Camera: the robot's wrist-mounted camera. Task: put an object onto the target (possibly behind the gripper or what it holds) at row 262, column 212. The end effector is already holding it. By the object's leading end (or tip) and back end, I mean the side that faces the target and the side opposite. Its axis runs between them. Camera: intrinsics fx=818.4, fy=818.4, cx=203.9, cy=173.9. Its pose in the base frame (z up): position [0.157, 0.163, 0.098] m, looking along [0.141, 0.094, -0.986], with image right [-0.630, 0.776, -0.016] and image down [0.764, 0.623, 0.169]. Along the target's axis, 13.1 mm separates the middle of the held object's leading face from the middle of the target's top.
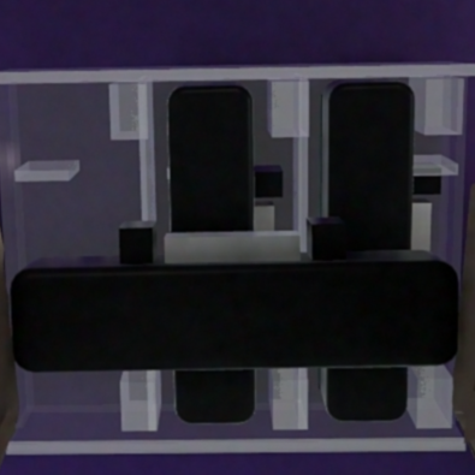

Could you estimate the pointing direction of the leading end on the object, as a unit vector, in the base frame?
[0.07, 0.06, -1.00]
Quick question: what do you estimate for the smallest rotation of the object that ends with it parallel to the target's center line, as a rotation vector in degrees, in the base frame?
[-3, 4, 0]
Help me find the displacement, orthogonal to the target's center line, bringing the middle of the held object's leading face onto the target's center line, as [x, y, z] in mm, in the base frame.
[2.5, -0.5, 0.0]
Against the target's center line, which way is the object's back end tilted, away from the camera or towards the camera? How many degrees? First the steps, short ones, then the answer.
If it were straight, the object would be seen about 17° from end-on
It's seen about 12° from end-on
Its back end leans 17 - 12 = 5° towards the camera, so its leading end points away from the camera
Final answer: 5 degrees towards
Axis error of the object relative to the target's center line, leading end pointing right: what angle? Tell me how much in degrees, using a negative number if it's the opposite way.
0
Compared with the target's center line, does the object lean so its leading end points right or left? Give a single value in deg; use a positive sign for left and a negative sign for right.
0
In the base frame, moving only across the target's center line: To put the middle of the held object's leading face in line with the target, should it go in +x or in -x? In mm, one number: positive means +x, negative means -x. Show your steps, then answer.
Move right ≈ -2.0 mm, along [-0.64, 0.76, 0.00]
Move away from the camera ≈ 1.6 mm, along [0.76, 0.64, 0.00]
x: -2.0 × -0.64 + 1.6 × 0.76 = 2.5 mm
Final answer: 2.5
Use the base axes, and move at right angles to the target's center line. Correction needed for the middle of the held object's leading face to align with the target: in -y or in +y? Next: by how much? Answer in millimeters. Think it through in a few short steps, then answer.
Move right ≈ -2.0 mm, along [-0.64, 0.76, 0.00]
Move away from the camera ≈ 1.6 mm, along [0.76, 0.64, 0.00]
y: -2.0 × 0.76 + 1.6 × 0.64 = -0.5 mm
Final answer: 0.5 mm -y
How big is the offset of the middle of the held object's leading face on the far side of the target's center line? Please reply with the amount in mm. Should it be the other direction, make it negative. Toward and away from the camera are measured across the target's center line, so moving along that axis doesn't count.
-1.6
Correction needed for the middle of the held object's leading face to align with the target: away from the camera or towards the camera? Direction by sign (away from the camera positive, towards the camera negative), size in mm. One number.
1.6
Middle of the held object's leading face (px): (232, 283)
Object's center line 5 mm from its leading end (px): (233, 295)
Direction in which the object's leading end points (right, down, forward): [0.02, -0.08, 1.00]
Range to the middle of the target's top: 9.2 cm
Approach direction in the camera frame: [0.02, -0.17, 0.99]
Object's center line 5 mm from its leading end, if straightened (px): (233, 300)
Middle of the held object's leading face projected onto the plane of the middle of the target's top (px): (230, 248)
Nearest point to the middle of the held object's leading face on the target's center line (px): (211, 300)
